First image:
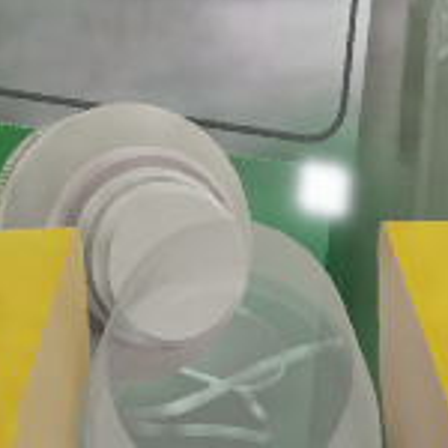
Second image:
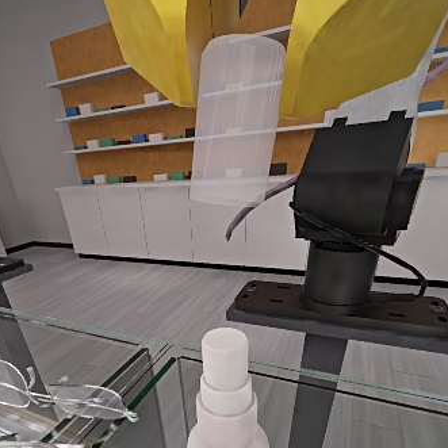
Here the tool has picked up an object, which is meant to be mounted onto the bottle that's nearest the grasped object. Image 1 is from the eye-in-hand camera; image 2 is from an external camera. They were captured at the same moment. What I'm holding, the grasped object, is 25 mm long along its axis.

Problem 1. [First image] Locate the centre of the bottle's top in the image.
(174, 264)

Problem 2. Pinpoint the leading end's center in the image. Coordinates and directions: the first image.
(229, 354)

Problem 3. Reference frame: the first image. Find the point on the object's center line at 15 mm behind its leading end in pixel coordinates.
(229, 400)

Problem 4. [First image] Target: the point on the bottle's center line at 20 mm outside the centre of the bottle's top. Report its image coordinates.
(202, 279)

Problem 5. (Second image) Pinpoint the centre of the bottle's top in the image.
(224, 337)

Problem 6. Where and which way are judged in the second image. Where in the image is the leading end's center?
(226, 201)

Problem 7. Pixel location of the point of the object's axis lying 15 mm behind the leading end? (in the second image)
(236, 118)

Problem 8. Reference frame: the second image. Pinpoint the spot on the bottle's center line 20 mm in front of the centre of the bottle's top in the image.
(224, 265)

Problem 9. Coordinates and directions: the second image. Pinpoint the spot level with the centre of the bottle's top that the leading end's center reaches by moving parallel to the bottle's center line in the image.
(227, 331)

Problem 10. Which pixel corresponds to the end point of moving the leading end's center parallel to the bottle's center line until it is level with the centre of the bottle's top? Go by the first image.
(175, 312)

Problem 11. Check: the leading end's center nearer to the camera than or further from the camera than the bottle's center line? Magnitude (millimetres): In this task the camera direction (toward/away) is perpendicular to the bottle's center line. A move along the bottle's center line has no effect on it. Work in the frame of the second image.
Further, 4 mm

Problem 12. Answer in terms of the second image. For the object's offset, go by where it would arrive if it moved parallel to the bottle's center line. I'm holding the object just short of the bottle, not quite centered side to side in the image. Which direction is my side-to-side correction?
Leftward.

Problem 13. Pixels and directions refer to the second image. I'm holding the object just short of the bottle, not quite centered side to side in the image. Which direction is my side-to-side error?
Rightward.

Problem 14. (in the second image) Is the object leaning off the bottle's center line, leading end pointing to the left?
Yes

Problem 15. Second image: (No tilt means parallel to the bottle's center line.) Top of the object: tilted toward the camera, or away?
Away

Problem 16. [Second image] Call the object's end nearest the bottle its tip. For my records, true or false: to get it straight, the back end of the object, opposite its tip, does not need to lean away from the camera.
True

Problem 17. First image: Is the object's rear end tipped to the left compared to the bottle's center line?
Yes

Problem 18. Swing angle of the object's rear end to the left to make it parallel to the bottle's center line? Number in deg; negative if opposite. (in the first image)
-8

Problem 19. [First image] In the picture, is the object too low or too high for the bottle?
It's too low in the picture.

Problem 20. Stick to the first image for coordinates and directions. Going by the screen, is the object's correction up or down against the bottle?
The correction is up on the screen.
